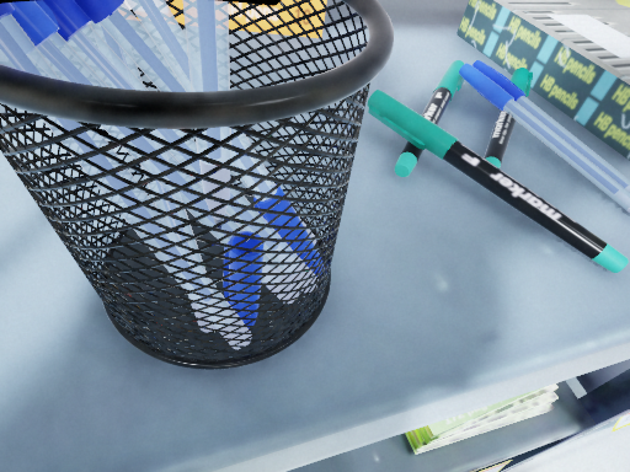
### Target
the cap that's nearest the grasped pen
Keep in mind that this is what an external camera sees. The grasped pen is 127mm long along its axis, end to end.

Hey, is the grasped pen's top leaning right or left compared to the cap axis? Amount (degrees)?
1 degree left

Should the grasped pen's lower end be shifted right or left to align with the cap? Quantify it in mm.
7.2 mm right

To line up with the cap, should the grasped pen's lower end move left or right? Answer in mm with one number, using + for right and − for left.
+7.2

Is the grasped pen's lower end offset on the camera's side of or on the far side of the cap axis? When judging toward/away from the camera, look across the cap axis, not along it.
far side

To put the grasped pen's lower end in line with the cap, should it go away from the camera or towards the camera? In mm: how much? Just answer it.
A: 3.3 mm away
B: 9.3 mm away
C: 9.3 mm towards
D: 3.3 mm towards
D

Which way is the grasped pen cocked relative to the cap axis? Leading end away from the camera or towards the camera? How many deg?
0 degrees

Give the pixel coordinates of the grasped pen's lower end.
(219, 231)

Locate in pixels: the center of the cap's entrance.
(246, 243)

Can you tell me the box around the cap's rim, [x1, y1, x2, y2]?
[232, 232, 260, 253]

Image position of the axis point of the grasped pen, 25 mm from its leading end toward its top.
(214, 155)

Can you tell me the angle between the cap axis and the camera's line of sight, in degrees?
42

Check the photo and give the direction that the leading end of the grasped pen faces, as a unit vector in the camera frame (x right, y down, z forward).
[-0.13, 0.68, 0.72]

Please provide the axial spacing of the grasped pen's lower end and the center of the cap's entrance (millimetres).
1.2

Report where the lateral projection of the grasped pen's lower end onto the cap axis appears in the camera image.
(246, 239)

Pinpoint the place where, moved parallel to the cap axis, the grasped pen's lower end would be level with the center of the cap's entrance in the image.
(219, 234)

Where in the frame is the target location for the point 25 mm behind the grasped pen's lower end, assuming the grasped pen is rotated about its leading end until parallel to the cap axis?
(215, 155)

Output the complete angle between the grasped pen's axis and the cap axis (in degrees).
1
